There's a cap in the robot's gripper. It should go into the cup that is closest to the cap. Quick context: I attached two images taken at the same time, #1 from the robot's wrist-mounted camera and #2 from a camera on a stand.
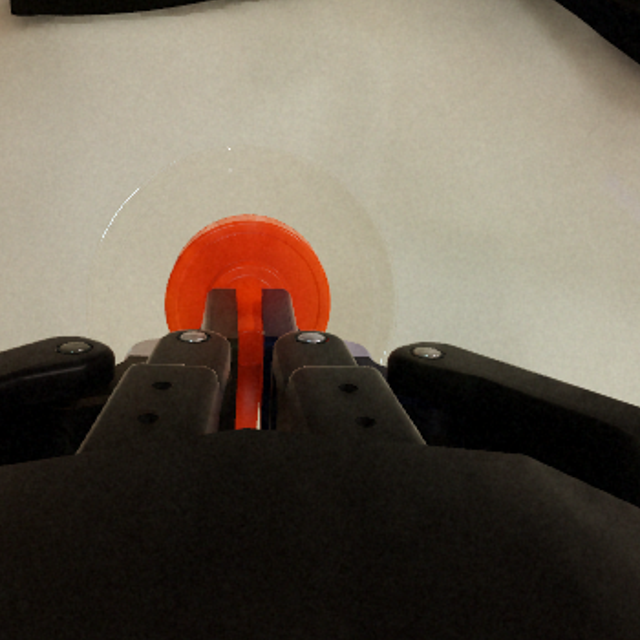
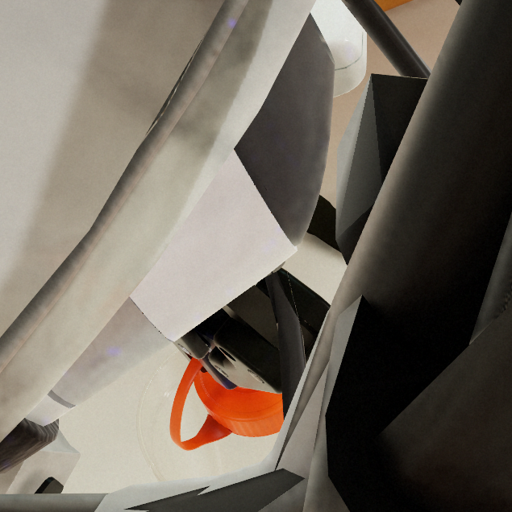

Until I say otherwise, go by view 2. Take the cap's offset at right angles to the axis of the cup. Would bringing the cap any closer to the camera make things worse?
Yes
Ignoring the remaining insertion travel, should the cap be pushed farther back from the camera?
Yes.
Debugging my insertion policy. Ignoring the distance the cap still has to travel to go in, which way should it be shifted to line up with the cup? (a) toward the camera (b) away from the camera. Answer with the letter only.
b
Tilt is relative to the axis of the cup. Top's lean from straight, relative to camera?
15.2° toward the camera.
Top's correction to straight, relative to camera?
15.2° away from the camera.
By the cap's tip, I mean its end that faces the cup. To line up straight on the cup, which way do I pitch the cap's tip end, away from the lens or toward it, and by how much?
Toward the lens, 15.2°
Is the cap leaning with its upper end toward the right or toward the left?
Its upper end is leaning toward the left.
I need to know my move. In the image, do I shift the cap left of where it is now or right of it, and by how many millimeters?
Right of it, 3.0 mm
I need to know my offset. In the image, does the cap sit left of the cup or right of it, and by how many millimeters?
Left of it, 3.0 mm
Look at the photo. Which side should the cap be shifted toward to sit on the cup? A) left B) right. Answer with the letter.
B
